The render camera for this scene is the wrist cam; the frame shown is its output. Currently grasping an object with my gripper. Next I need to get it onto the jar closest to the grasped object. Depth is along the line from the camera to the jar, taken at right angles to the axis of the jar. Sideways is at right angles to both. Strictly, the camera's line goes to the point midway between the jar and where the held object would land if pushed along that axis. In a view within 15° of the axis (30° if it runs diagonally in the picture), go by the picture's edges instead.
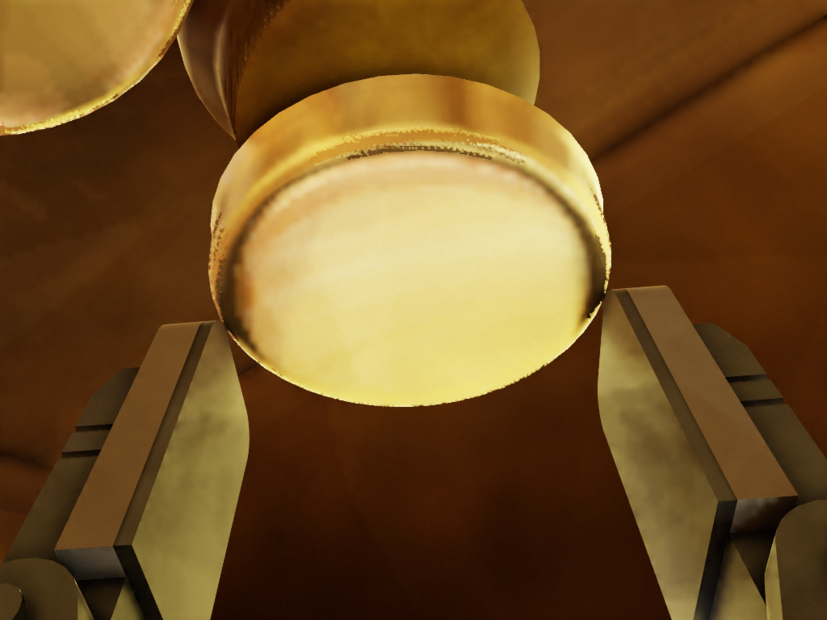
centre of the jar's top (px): [395, 112]
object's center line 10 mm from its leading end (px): [412, 297]
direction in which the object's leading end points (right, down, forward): [-0.05, -0.76, 0.65]
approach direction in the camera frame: [-0.33, -0.72, 0.61]
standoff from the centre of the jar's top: 15 mm
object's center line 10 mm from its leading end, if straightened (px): [434, 294]
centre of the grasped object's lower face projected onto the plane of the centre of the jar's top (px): [375, 174]
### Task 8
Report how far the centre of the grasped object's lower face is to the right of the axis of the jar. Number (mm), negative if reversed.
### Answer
-7
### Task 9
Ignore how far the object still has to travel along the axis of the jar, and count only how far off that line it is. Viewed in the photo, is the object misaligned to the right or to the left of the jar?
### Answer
Left
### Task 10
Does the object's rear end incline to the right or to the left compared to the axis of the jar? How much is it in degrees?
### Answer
left, 15 degrees
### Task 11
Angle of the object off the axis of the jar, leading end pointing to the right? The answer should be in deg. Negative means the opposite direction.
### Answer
15
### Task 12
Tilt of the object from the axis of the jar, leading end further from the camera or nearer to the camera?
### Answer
further
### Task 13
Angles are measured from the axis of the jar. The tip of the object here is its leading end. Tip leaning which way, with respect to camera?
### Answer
Away from the camera.
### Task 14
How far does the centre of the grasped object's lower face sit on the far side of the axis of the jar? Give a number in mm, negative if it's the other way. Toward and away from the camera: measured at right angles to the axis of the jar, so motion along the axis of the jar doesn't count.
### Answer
8
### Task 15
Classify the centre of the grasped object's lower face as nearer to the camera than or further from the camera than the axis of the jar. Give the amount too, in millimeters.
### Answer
further, 8 mm
